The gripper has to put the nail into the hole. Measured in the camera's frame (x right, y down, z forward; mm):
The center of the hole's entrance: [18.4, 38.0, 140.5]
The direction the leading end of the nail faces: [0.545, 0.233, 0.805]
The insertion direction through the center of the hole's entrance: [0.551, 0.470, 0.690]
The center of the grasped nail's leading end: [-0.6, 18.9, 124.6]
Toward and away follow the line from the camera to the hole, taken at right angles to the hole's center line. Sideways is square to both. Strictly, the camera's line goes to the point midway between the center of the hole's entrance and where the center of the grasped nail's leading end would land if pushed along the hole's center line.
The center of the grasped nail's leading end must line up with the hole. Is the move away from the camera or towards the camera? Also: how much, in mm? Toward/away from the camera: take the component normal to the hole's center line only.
towards, 6.4 mm

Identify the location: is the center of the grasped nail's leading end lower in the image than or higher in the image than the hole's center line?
higher

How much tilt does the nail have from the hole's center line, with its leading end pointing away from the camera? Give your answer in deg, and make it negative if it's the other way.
9

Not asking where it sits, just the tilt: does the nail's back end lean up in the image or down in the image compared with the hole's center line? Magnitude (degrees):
down, 12 degrees
